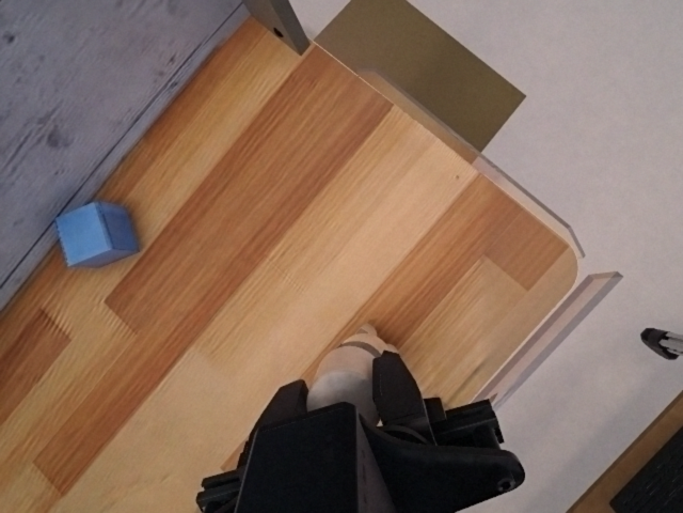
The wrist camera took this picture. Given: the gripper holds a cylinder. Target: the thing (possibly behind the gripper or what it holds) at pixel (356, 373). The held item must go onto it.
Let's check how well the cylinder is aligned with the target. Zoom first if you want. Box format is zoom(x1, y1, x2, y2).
zoom(260, 300, 400, 440)
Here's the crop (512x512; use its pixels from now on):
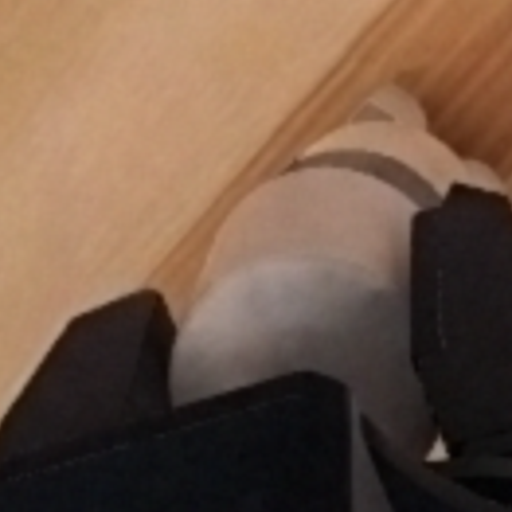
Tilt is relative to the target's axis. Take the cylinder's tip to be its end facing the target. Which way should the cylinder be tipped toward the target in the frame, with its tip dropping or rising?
dropping
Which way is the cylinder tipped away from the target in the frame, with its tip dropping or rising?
rising
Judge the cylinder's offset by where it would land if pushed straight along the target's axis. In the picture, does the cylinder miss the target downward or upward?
It misses downward in the picture.
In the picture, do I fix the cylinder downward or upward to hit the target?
Fix it upward in the picture.
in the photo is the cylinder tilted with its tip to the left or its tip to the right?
left
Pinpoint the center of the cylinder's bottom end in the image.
[329, 282]
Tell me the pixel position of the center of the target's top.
[350, 265]
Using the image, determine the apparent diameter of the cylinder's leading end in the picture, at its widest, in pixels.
244 px
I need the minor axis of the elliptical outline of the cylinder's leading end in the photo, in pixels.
231 px
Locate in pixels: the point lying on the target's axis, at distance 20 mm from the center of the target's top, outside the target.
[326, 299]
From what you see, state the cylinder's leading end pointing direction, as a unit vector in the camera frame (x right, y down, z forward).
[0.09, -0.12, 0.99]
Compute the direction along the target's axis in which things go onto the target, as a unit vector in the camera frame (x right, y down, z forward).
[0.17, 0.04, 0.99]
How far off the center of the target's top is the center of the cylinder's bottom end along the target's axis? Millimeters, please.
Can't tell exactly when looking along the axis: roughly 0 to 17 mm. A side view would settle it.
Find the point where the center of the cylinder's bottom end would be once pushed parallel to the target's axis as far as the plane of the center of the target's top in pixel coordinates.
[336, 273]
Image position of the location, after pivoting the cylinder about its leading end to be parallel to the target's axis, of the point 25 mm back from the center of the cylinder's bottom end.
[294, 328]
